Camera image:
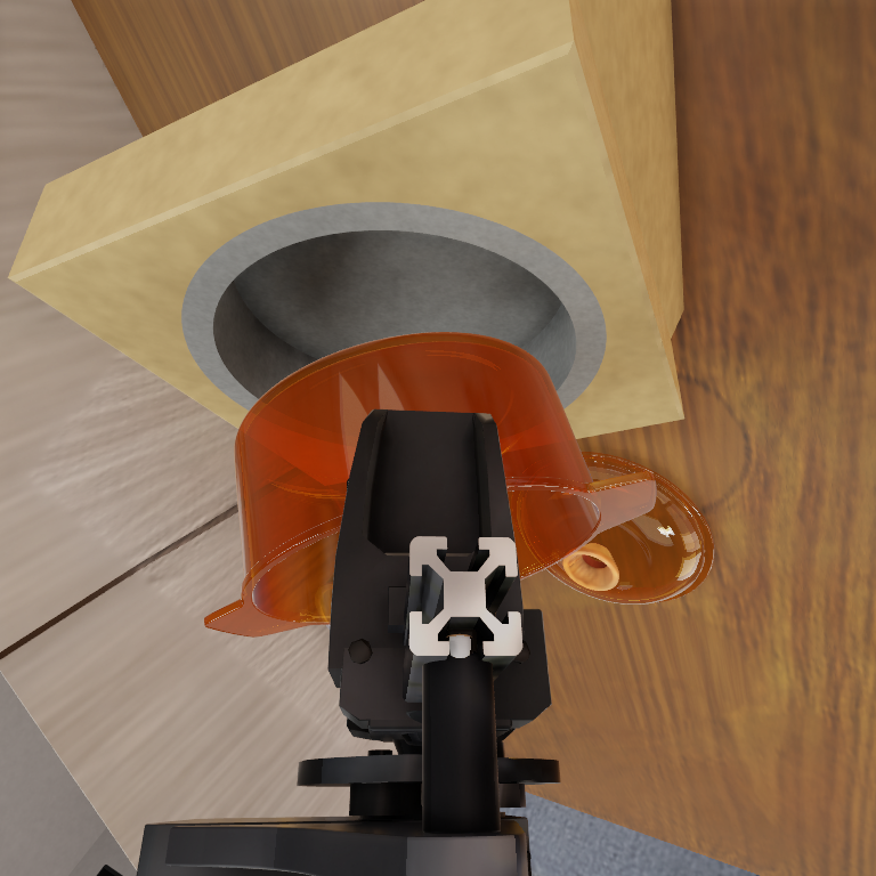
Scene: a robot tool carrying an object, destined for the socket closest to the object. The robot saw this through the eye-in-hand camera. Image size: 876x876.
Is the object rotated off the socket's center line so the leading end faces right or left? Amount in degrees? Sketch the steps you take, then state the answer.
Leading end at [396, 424]
10 mm back along its center line: [404, 458]
If it were straight, that would be at [394, 459]
The difference has a component of 10.2 px right
At about 4.02 px/mm, that's 10.2 / 4.02 = 2.5 mm
Its tail end leans asin(2.5 / 10) = 14° that way, so its leading end points left
So: left, 14°
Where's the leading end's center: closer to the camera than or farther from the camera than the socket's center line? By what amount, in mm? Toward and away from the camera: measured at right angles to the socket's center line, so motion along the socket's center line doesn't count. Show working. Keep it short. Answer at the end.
Leading end at [396, 424], socket at [396, 360]
Gap along the axis ≈ 11.2 mm
Pushed straight in, it lands at [398, 386]
Its miss has a component of 26.1 px farther from the camera
Scale that way ≈ 2.13 px/mm
Offset = 26.1 / 2.13 = 12.3 mm
So: farther, 12.3 mm
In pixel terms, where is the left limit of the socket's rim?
[217, 349]
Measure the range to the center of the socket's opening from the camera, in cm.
16.7 cm
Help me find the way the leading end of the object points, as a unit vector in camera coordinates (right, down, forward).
[-0.24, -0.87, 0.44]
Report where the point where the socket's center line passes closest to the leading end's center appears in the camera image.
[394, 399]
